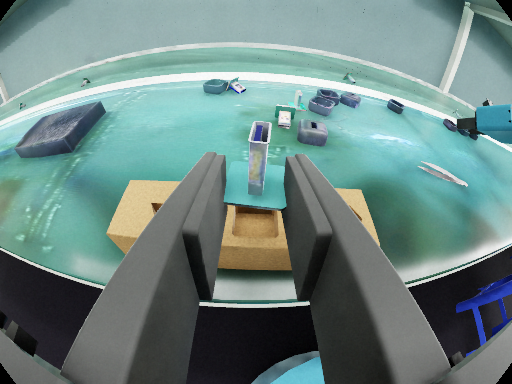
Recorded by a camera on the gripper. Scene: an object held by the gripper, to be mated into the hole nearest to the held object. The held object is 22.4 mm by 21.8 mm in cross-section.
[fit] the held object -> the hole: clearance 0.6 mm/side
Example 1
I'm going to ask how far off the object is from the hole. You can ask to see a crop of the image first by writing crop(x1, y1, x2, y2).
crop(160, 100, 370, 310)
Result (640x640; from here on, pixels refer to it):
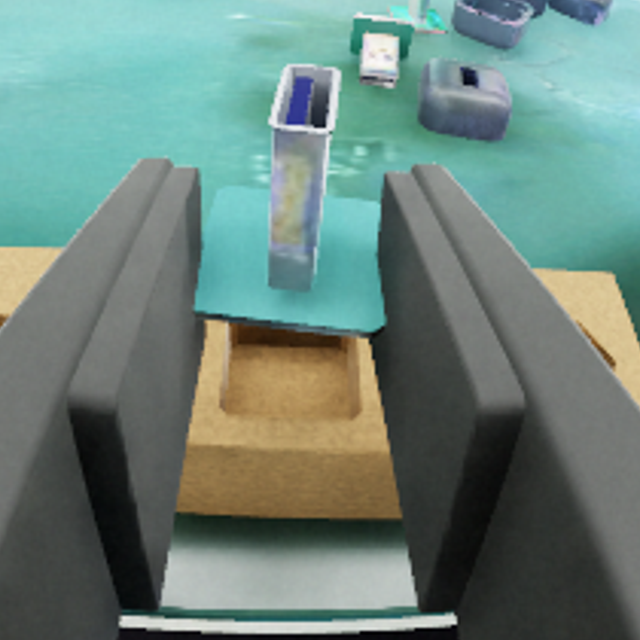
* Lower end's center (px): [291, 265]
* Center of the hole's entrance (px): [291, 356]
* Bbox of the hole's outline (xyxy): [218, 300, 362, 419]
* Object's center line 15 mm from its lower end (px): [299, 161]
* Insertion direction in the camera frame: [-0.05, 0.66, 0.75]
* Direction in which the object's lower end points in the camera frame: [-0.05, 0.71, 0.70]
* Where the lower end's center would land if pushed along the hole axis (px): [281, 409]

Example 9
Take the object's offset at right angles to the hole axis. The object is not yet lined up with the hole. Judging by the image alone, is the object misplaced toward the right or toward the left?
Toward the left

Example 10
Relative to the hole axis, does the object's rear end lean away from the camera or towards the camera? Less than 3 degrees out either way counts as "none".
Away

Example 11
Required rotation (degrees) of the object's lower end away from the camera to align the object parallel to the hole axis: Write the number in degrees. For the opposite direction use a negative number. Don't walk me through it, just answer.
4

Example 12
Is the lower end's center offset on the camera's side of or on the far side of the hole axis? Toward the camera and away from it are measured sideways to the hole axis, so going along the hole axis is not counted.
Camera's side

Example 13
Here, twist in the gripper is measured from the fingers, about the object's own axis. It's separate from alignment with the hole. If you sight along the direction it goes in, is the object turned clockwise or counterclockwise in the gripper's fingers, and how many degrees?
Clockwise, 6 degrees

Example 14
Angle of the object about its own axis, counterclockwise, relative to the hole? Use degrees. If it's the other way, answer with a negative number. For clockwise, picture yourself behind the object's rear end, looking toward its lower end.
-6

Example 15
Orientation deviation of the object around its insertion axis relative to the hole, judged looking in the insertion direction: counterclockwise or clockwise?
clockwise
